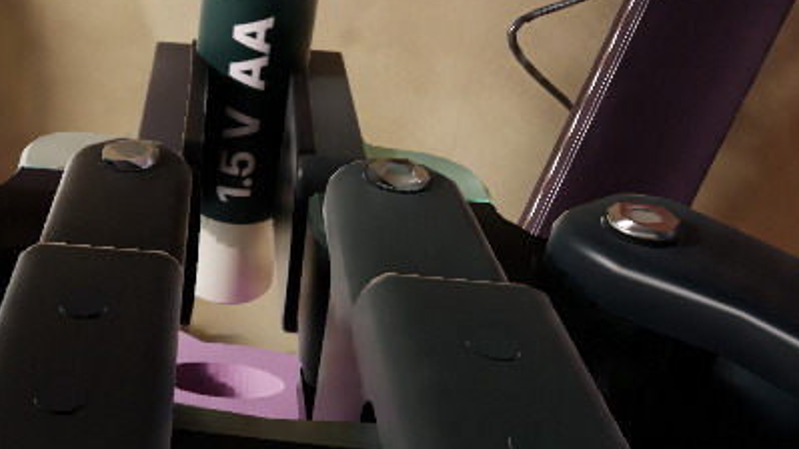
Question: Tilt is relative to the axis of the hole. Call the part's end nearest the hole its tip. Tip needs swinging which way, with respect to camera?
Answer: Toward the camera.
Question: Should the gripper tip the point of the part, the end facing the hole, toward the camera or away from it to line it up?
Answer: Toward the camera
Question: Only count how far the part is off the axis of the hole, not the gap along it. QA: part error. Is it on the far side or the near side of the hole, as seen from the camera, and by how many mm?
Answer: Near side, 5.1 mm
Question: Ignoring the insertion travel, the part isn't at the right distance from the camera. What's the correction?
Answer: Move it farther from the camera.
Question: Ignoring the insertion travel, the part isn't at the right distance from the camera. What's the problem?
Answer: It's too close to the camera.
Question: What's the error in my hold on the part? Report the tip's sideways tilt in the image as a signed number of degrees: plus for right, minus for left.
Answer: -2.6°
